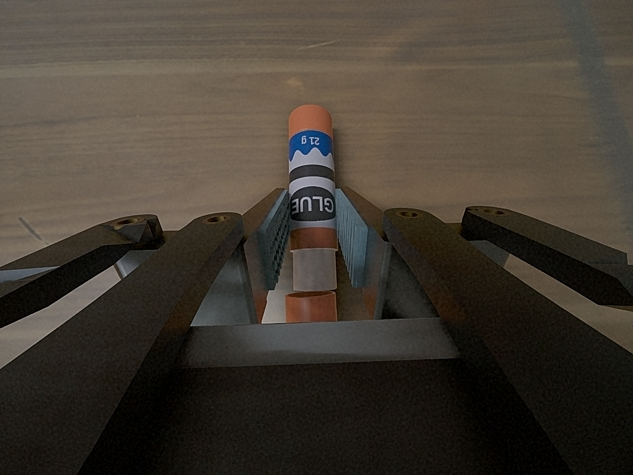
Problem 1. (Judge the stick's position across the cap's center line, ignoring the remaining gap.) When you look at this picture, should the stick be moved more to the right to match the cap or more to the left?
left
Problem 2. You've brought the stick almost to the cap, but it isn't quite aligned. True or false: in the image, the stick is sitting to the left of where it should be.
False
